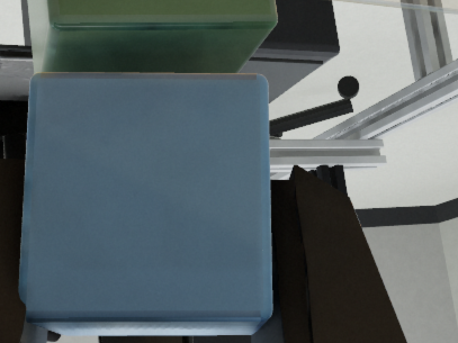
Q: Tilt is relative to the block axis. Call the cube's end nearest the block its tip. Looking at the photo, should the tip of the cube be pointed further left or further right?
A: It should be pointed further left.

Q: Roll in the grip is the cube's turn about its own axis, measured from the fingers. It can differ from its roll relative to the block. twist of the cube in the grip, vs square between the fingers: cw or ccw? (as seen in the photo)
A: ccw

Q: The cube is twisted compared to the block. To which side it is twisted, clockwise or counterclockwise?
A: Counterclockwise
